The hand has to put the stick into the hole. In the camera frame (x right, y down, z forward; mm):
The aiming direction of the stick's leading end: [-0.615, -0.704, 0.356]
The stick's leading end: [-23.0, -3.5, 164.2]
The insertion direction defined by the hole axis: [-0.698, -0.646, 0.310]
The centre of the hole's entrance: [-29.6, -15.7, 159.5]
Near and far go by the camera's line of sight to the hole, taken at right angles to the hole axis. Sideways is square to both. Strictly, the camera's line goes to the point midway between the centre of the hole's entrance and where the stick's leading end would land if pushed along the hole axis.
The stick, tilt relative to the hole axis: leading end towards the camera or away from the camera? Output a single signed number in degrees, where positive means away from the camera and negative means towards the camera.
+2
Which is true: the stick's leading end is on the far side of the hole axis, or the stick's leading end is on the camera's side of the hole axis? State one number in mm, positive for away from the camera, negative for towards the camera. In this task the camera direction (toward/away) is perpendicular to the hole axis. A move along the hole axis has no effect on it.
+9
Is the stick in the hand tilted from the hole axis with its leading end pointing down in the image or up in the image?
up
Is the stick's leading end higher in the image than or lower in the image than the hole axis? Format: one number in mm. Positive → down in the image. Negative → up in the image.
+4
